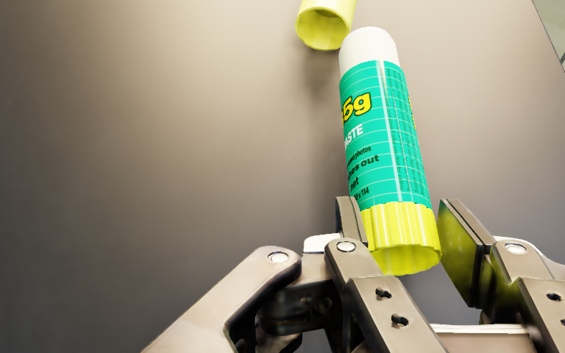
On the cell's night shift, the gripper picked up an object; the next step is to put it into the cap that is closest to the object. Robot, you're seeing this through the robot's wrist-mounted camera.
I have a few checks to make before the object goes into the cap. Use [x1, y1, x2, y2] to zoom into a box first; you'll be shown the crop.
[240, 0, 560, 320]
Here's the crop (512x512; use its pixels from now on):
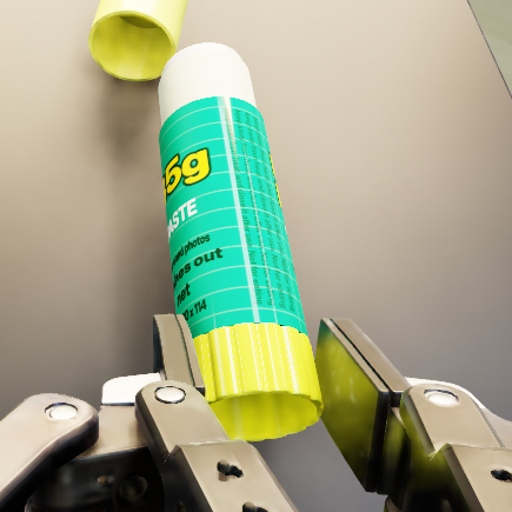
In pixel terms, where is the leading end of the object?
(202, 74)
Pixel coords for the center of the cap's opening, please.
(131, 48)
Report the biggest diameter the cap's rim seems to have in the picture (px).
81
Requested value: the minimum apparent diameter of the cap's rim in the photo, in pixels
63
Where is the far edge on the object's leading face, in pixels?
(193, 104)
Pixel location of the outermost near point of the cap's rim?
(137, 14)
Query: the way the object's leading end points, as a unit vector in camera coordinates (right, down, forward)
[-0.01, -0.84, 0.54]
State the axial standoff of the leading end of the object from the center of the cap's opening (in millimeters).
24.2
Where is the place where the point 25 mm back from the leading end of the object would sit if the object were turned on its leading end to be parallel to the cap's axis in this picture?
(189, 135)
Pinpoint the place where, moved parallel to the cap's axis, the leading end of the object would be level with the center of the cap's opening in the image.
(213, 21)
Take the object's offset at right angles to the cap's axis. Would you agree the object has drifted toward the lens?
Yes
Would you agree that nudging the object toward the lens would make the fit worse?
Yes
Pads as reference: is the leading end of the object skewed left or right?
Left
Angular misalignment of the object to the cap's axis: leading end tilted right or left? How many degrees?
14° left
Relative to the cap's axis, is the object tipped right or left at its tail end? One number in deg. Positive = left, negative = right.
-14
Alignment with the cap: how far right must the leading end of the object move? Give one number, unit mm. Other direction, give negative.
-23.9
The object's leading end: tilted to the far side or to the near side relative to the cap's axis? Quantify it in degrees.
2° to the far side
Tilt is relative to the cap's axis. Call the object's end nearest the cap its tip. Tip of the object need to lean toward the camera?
Yes
